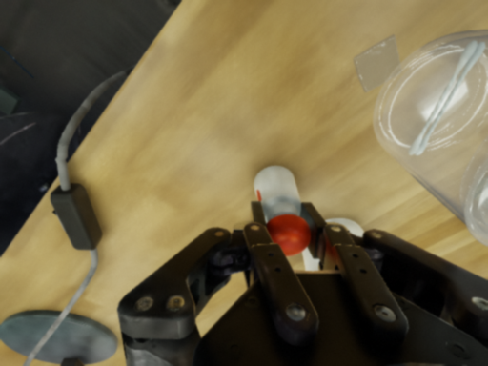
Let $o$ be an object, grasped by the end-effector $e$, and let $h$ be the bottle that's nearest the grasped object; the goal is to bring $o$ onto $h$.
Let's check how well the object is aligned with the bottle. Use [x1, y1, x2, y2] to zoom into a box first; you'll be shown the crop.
[230, 180, 330, 280]
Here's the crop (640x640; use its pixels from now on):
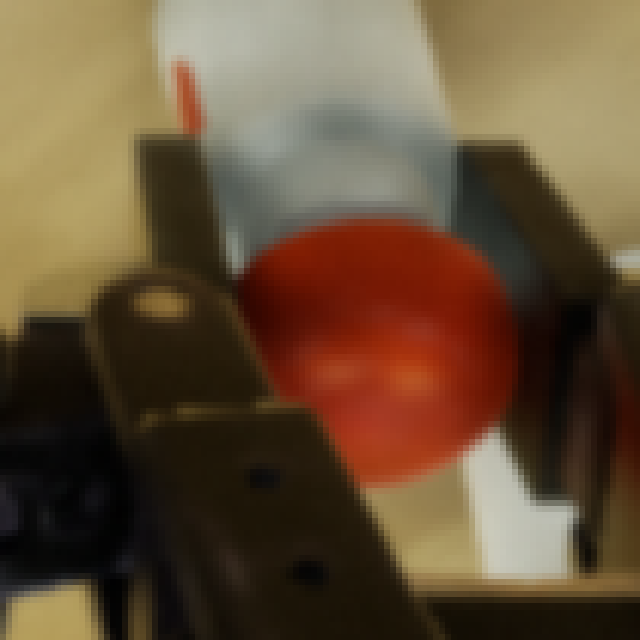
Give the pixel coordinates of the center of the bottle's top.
[347, 279]
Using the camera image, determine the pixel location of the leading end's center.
[356, 330]
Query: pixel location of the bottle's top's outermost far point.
[364, 350]
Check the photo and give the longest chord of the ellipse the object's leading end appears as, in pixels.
303 px
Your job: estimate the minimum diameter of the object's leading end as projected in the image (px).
215 px
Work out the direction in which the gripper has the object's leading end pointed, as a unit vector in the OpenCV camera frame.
[-0.02, -0.55, 0.84]
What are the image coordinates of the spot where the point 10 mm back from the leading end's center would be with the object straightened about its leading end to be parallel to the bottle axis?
[375, 408]
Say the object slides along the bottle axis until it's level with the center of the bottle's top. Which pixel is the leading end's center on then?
[339, 258]
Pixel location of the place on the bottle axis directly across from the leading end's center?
[365, 351]
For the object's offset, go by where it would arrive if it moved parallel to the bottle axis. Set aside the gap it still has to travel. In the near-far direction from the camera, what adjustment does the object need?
Move it farther from the camera.
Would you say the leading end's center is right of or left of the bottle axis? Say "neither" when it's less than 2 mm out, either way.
neither
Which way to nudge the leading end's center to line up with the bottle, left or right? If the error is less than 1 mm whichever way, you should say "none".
none
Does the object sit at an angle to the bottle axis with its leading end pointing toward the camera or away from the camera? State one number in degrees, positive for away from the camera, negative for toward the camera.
0.6
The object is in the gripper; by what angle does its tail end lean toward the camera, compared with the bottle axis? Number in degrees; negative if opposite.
0.6
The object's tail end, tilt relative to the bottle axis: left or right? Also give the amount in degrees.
Left, 0.6°
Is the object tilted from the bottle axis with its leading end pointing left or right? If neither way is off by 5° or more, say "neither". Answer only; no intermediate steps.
neither
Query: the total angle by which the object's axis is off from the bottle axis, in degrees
0.8°
